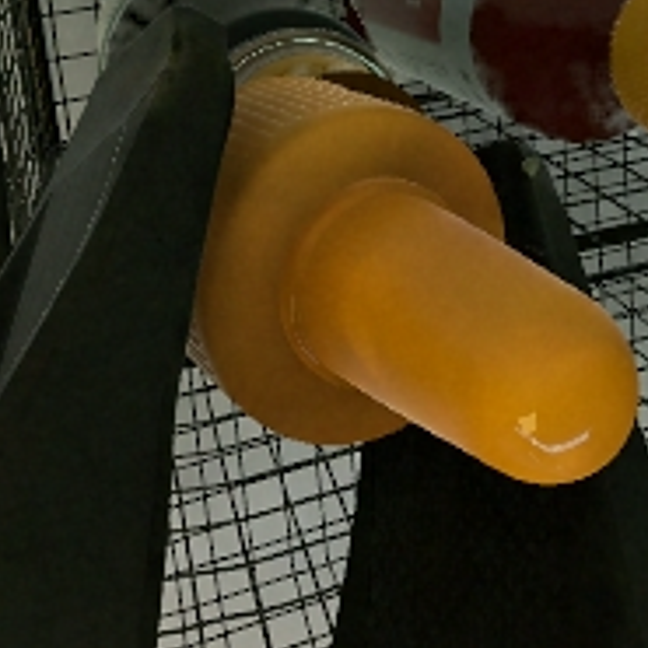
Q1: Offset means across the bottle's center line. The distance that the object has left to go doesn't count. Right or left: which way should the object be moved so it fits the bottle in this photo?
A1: right
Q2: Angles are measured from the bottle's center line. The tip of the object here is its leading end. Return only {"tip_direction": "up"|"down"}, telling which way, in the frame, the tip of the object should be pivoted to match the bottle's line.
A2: {"tip_direction": "up"}
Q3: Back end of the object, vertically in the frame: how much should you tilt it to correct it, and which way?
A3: 4°, down
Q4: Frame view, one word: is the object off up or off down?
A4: down
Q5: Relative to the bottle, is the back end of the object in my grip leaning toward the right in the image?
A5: Yes
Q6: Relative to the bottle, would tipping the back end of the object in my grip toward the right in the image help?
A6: No
